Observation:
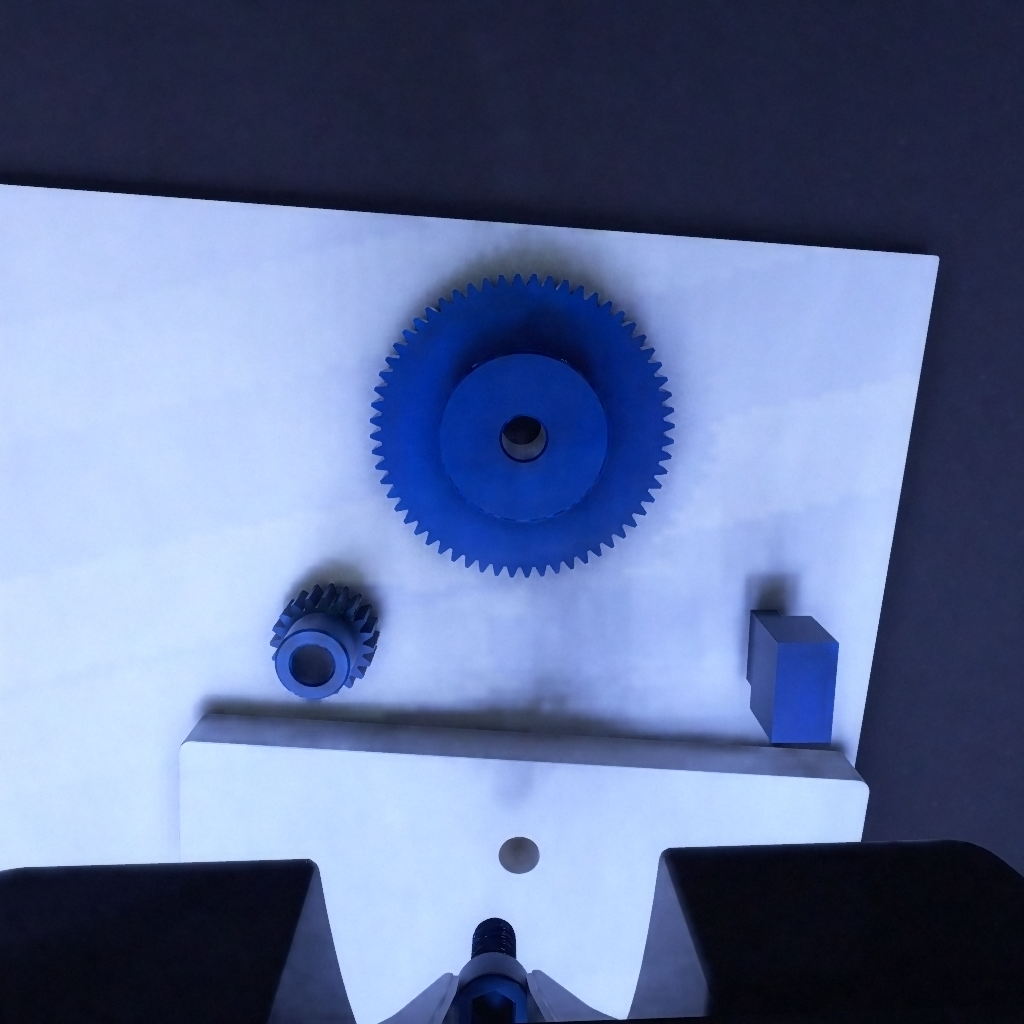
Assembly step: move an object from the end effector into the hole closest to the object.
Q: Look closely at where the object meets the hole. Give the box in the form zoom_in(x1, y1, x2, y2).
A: zoom_in(360, 714, 670, 1024)
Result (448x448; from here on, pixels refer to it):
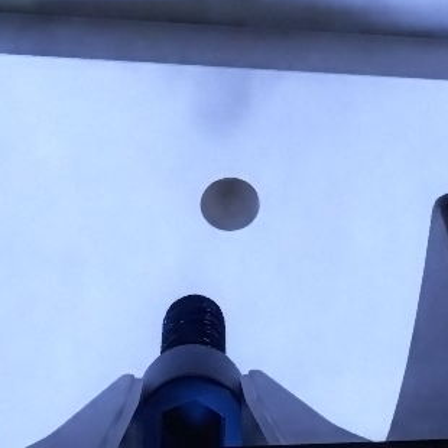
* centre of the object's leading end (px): [193, 324]
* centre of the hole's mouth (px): [230, 204]
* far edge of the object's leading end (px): [194, 356]
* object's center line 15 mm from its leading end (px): [192, 377]
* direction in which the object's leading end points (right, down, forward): [-0.01, 0.05, 1.00]
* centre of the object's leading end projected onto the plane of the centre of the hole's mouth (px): [195, 186]
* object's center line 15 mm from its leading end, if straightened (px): [193, 409]
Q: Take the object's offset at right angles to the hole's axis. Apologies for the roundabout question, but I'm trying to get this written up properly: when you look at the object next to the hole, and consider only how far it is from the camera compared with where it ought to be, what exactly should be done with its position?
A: Move it farther from the camera
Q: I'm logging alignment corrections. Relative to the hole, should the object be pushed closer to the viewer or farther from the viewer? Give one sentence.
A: It should be pushed farther from the viewer.
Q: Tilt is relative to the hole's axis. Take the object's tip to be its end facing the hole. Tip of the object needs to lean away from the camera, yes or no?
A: No
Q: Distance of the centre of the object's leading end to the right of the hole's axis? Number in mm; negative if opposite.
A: -5.3
